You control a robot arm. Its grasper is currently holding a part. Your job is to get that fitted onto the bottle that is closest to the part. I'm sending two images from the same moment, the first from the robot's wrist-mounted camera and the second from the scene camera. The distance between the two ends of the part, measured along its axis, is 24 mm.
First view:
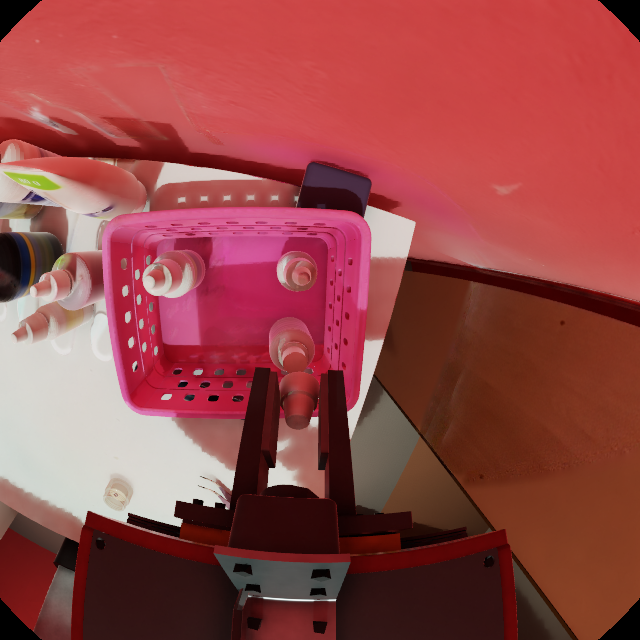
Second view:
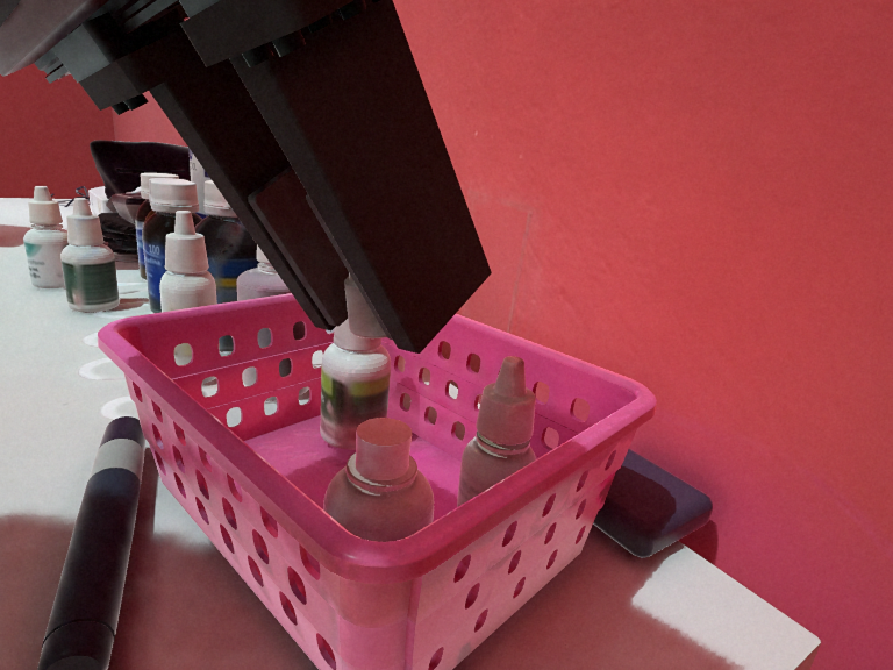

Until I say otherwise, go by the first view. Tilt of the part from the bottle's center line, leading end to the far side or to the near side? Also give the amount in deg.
near side, 10.7 degrees
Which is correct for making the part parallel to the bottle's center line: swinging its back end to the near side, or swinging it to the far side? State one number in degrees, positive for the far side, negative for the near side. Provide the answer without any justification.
-10.7
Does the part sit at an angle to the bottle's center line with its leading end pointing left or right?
right
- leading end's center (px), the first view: [299, 386]
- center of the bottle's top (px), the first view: [295, 363]
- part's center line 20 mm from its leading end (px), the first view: [298, 416]
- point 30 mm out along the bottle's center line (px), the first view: [300, 387]
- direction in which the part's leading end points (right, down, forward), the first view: [-0.02, -0.45, 0.89]
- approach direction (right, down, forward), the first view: [-0.16, -0.25, 0.95]
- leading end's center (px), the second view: [390, 322]
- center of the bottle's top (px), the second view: [384, 430]
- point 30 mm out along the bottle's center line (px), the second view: [391, 321]
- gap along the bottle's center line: 29.7 mm
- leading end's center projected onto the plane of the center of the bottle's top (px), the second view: [383, 430]
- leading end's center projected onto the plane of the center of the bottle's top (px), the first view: [294, 363]
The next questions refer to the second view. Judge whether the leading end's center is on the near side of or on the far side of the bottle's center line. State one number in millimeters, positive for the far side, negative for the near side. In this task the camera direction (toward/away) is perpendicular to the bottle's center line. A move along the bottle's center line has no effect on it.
0.3
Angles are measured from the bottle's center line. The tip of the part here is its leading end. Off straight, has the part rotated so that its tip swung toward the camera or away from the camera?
Away from the camera
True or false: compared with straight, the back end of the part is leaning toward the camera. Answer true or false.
true
